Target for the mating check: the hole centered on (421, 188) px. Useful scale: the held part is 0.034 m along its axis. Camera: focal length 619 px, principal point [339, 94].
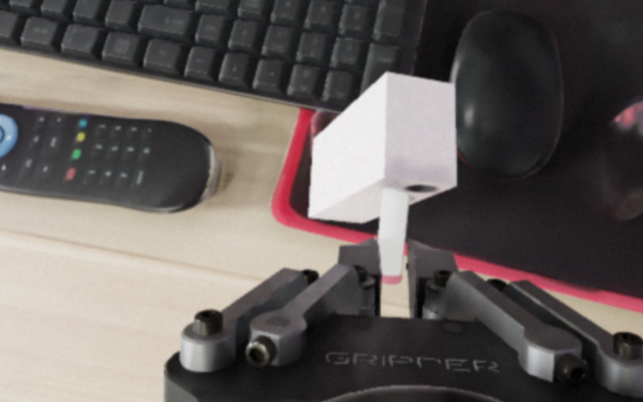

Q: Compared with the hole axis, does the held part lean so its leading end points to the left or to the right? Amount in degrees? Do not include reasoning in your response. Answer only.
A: Right, 5°

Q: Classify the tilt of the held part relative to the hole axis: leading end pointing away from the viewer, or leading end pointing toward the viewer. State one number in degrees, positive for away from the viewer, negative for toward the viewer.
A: -15

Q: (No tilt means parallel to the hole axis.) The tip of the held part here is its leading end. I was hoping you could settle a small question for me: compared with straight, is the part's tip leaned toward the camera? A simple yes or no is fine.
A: Yes

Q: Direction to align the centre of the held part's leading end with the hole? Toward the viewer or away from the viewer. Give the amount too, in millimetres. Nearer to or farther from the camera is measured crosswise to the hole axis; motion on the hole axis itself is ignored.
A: Unclear from this view: probably between 3 mm away and 13 mm away. A closer look or another angle would help.

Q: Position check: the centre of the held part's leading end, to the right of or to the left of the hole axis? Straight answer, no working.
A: Left

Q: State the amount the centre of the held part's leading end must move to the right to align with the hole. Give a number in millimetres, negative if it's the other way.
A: 9

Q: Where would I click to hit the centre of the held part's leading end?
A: [396, 188]

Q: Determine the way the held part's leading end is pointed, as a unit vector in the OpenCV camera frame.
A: [0.11, -0.99, 0.10]

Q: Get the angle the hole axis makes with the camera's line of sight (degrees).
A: 77°

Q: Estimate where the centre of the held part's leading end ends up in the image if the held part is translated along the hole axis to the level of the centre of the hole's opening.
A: [396, 183]

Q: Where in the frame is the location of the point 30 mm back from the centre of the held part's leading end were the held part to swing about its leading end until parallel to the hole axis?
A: [395, 273]
